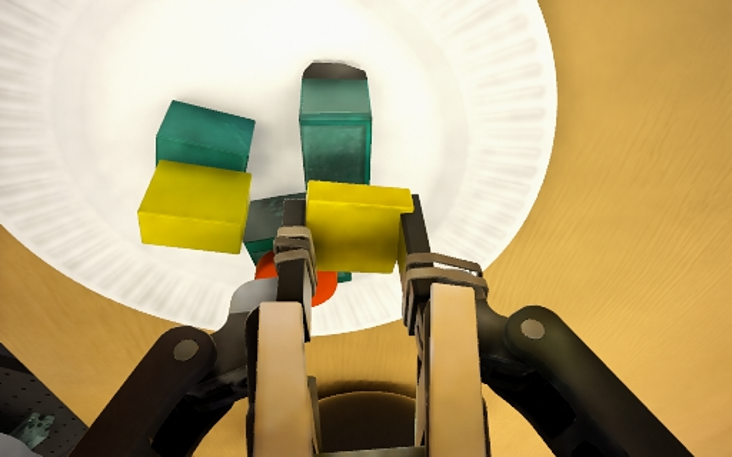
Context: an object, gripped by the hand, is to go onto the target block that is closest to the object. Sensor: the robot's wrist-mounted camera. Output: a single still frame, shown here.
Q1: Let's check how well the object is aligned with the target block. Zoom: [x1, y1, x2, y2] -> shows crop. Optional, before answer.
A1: [200, 70, 450, 320]
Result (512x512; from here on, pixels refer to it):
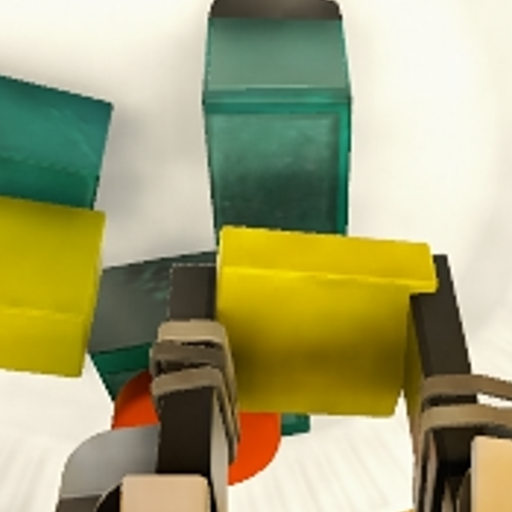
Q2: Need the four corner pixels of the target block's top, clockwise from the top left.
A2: (200, 99), (354, 97), (347, 262), (216, 265)
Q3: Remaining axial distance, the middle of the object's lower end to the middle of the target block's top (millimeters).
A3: 24.5 mm
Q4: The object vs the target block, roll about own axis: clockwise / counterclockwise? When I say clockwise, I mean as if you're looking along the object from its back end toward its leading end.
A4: clockwise
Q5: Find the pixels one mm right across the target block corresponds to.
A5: 5.8
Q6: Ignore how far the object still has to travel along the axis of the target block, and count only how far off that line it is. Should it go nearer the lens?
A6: Yes
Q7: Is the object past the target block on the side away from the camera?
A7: Yes
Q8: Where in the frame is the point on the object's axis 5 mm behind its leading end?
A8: (313, 330)
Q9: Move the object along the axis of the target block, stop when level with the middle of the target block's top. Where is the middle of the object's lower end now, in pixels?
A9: (305, 209)
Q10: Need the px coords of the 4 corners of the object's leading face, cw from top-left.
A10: (220, 223), (430, 240), (387, 376), (206, 366)
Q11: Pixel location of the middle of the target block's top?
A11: (280, 187)
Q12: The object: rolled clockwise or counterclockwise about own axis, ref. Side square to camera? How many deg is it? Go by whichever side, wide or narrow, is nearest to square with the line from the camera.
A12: clockwise, 12°
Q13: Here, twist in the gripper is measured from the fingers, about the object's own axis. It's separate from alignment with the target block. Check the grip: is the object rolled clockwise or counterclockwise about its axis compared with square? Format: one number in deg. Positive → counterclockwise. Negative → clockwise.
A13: -10
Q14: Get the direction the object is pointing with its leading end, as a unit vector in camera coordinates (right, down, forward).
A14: [-0.08, -0.72, 0.69]
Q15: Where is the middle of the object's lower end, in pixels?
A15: (311, 307)
